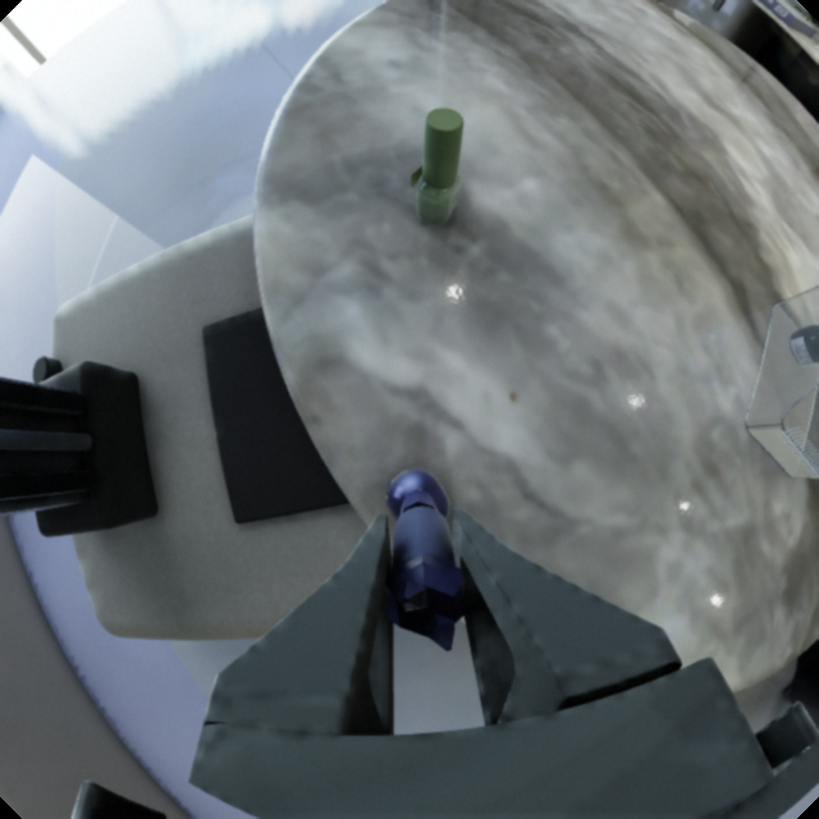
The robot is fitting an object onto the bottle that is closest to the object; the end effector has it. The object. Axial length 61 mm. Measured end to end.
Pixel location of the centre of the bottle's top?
(420, 522)

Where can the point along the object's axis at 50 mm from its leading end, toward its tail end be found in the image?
(426, 602)

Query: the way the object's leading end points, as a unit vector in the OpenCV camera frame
[0.01, -0.06, 1.00]

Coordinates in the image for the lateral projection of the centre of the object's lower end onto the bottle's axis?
(420, 523)

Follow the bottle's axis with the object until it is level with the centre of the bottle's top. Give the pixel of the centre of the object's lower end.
(421, 530)

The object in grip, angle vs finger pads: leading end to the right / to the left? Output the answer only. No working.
right

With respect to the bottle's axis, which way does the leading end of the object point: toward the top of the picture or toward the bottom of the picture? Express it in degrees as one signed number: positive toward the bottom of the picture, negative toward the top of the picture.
-8

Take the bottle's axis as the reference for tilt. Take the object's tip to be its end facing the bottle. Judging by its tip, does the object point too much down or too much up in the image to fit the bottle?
up

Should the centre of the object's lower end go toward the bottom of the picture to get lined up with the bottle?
no

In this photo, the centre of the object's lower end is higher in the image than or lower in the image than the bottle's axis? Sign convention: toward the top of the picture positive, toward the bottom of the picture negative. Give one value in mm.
-3
